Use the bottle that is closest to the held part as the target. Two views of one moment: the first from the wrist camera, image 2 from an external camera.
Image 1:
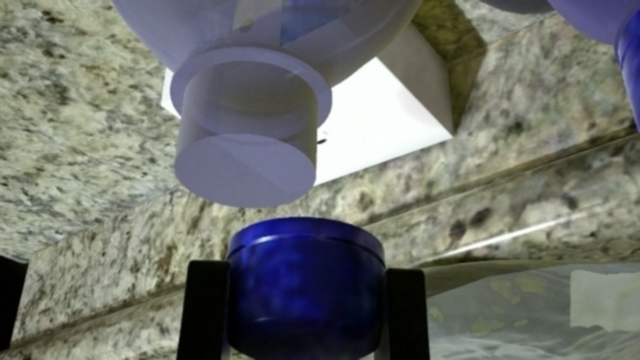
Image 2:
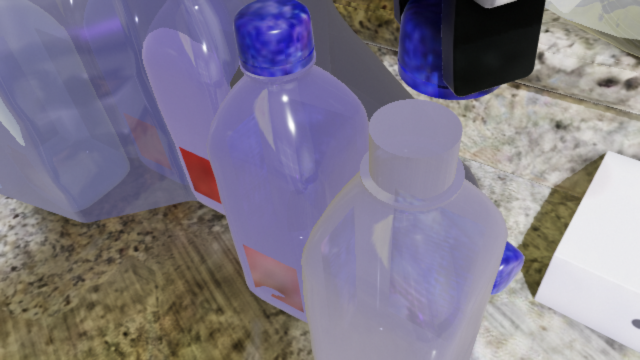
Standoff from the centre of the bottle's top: 8.2 mm
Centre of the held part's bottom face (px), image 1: (306, 252)
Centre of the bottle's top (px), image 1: (245, 174)
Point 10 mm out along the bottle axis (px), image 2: (417, 96)
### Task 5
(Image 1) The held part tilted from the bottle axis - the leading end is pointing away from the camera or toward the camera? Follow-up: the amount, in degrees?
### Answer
0°
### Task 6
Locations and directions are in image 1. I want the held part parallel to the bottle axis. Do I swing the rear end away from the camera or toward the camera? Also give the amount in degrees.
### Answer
0°
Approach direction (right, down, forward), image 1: [0.01, -0.86, 0.51]
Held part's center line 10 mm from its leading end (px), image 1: (304, 301)
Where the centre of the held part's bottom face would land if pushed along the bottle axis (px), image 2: (447, 92)
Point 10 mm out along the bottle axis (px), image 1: (242, 222)
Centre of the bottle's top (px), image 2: (414, 126)
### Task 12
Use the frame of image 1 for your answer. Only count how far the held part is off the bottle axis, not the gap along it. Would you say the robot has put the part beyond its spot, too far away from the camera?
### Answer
Yes
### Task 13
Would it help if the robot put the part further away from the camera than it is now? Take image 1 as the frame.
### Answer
No
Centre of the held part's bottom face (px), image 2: (450, 68)
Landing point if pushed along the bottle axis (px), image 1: (307, 216)
